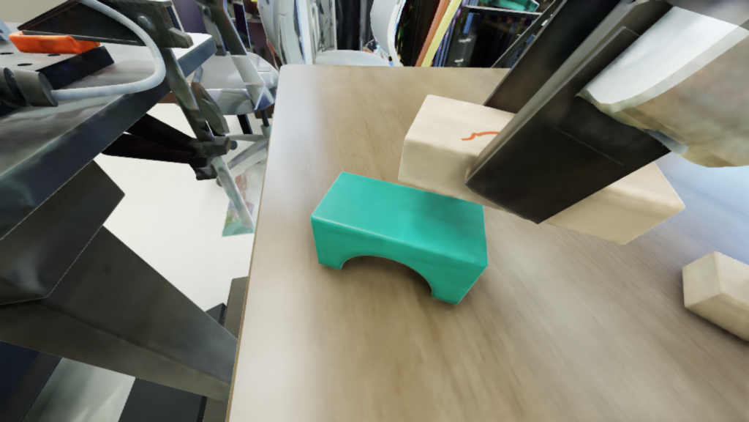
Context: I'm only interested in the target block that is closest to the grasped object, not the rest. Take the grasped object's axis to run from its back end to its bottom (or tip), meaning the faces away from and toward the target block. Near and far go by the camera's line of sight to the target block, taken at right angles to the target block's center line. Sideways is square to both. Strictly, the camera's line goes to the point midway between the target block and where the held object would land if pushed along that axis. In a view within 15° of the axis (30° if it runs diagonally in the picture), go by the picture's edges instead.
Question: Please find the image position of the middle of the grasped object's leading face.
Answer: (500, 179)
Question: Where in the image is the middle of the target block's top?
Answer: (402, 209)
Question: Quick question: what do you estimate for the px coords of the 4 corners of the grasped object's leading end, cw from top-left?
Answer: (418, 134), (595, 177), (623, 247), (396, 181)
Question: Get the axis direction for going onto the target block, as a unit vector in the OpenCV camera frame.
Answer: [-0.07, 0.71, 0.70]
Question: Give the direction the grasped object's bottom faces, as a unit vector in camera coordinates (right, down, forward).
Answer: [-0.05, 0.64, 0.77]
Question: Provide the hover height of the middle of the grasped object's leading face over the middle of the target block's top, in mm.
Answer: 16.5
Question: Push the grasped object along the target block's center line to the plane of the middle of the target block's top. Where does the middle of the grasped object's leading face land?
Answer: (479, 215)
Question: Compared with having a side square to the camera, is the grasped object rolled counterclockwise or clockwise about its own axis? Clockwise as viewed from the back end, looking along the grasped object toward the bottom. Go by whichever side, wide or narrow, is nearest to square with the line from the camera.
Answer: counterclockwise
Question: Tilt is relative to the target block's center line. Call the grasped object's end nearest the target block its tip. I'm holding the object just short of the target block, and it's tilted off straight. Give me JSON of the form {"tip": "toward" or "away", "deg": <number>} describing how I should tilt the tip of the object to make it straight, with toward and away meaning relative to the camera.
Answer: {"tip": "toward", "deg": 5}
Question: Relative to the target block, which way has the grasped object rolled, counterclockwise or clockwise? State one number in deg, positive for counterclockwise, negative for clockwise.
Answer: -4
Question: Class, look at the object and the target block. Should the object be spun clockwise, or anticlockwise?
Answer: anticlockwise
